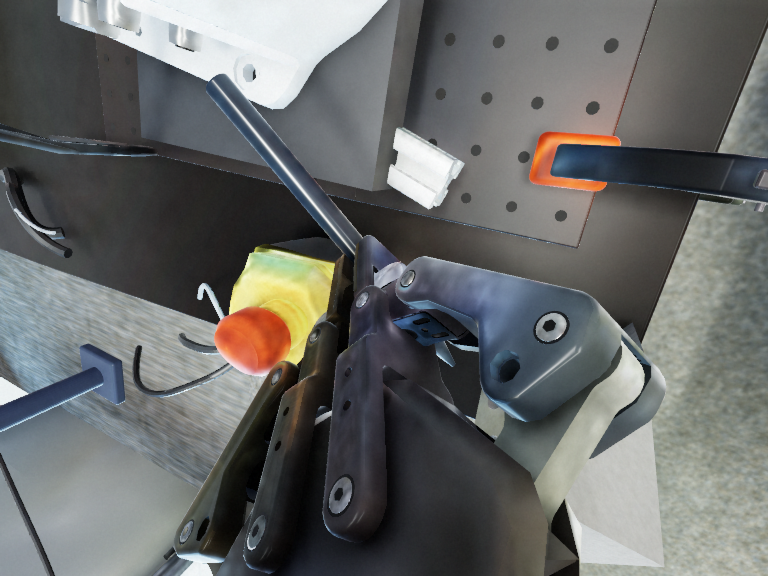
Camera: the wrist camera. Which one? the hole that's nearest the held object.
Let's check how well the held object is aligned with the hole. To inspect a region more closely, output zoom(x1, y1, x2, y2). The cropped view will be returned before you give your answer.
zoom(400, 270, 560, 430)
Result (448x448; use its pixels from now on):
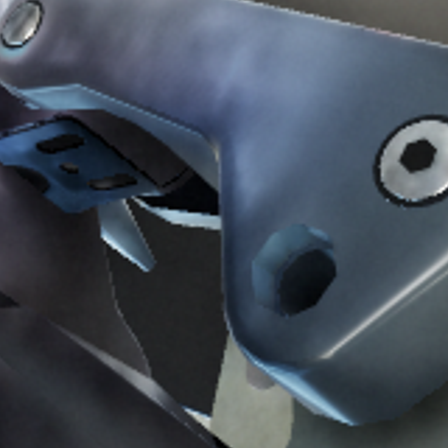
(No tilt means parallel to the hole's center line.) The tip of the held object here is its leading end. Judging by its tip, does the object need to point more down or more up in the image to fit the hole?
up
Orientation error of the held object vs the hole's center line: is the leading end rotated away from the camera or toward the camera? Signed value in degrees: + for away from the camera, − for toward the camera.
6
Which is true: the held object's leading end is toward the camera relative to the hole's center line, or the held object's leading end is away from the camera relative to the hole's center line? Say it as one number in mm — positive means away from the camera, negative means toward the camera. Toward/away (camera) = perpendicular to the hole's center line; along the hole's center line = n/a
5.6
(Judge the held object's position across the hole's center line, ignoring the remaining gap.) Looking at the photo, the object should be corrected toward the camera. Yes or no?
Yes
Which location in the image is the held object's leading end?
[151, 266]
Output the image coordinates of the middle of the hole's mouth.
[276, 342]
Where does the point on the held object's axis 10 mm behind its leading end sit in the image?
[110, 218]
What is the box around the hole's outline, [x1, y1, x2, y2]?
[245, 295, 309, 390]
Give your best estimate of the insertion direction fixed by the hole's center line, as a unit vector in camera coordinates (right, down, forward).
[0.87, 0.49, 0.09]
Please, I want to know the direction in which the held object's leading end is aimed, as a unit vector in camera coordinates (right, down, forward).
[0.64, 0.75, 0.16]
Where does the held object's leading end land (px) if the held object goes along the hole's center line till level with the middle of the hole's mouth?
[264, 329]
